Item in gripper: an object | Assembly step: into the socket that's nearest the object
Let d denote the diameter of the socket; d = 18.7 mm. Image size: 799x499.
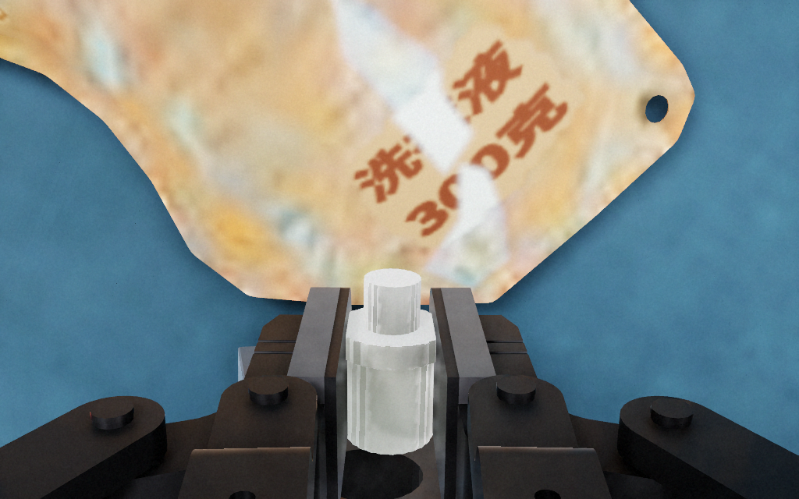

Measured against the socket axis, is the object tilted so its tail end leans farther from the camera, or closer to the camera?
closer
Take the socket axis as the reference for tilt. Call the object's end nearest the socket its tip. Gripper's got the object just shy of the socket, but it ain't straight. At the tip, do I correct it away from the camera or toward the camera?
Toward
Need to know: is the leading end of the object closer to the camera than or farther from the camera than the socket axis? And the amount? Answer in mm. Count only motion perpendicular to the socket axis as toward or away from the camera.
closer, 5.1 mm
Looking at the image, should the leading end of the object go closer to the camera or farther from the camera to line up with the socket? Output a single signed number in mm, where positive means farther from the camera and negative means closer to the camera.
5.1
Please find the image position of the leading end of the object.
(388, 434)
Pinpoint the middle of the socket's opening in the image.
(369, 473)
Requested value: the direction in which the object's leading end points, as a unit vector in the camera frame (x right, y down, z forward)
[-0.03, 0.95, 0.30]
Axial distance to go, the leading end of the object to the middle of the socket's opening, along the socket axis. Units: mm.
10.1 mm
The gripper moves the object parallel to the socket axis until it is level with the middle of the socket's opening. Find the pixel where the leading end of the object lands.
(386, 488)
